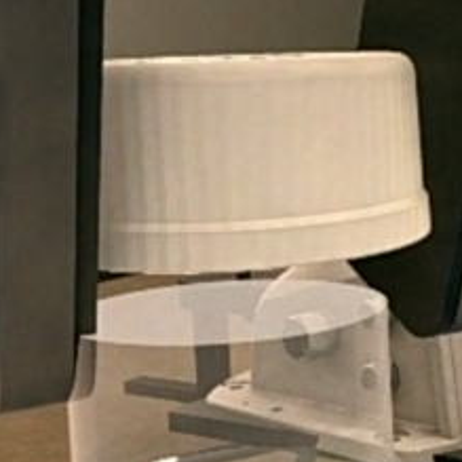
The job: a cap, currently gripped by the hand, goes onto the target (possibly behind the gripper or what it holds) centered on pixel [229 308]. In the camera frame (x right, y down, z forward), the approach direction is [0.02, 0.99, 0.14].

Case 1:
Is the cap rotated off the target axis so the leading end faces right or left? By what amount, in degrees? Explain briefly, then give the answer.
Leading end at (247, 238)
10 mm back along its center line: (239, 118)
If it were straight, that would be at (241, 118)
The difference has a component of 1.7 px left
At about 12.46 px/mm, that's 1.7 / 12.46 = 0.1 mm
Its tail end leans asin(0.1 / 10) = 1° that way, so its leading end points right
=> right, 1°

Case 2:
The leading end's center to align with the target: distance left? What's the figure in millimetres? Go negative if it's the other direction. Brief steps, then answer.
Leading end at (247, 238), target at (229, 308)
Gap along the axis ≈ 4.6 mm
Pushed straight on, it lands at (250, 292)
Its miss has a component of 22.2 px right
Scale that way ≈ 12.61 px/mm
Offset = 22.2 / 12.61 = 1.8 mm
=> 1.8

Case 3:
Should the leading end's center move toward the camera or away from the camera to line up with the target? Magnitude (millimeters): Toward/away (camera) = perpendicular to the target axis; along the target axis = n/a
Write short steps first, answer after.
Leading end at (247, 238), target at (229, 308)
Gap along the axis ≈ 4.6 mm
Pushed straight on, it lands at (250, 292)
Its miss has a component of 14.5 px away from the camera
Scale that way ≈ 2.32 px/mm
Offset = 14.5 / 2.32 = 6.2 mm
=> toward, 6.2 mm

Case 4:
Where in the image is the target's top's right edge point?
(387, 298)

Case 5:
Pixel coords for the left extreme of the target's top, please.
(60, 319)

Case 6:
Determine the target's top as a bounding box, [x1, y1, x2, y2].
[62, 279, 385, 345]

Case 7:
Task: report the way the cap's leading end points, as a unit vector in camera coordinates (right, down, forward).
[0.03, 0.99, 0.16]

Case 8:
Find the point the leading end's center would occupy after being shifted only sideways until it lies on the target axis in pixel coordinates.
(225, 251)
